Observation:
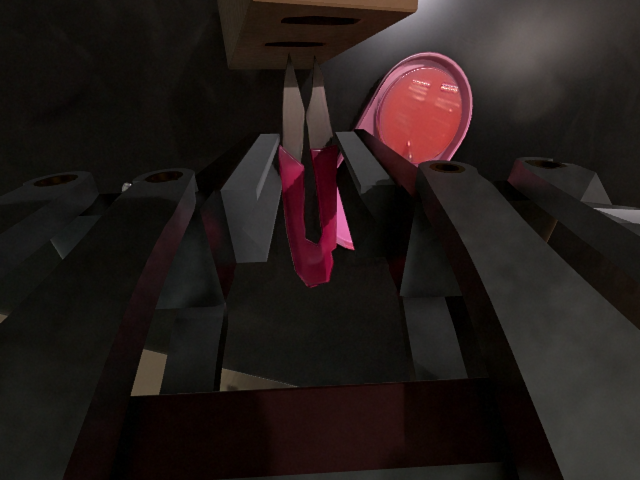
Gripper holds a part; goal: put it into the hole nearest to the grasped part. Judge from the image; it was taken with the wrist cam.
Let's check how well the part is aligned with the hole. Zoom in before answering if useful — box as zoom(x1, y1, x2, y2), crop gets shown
zoom(200, 0, 420, 220)
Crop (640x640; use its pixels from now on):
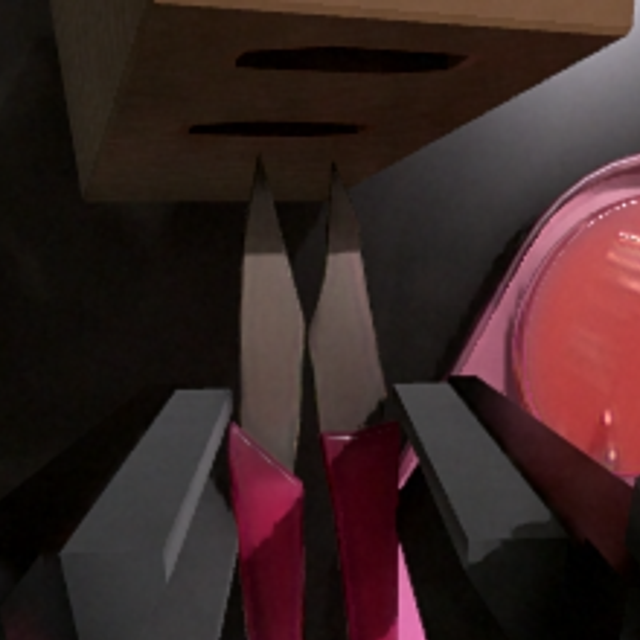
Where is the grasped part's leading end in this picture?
(295, 153)
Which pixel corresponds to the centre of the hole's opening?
(279, 129)
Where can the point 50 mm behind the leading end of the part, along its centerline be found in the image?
(321, 556)
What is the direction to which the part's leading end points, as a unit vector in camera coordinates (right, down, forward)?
[-0.05, -0.92, -0.40]
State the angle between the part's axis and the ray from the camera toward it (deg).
79°
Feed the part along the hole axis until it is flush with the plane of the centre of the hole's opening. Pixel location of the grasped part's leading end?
(293, 123)
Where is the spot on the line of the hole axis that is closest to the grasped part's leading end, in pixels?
(282, 158)
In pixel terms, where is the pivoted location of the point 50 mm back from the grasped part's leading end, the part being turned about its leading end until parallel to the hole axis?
(323, 555)
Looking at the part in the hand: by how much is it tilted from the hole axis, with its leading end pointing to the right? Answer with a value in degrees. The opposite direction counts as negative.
0
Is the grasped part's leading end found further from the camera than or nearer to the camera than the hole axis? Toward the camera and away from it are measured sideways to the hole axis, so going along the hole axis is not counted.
nearer
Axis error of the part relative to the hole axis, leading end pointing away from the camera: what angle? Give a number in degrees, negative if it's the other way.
0
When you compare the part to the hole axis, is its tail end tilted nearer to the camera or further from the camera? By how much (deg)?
0°
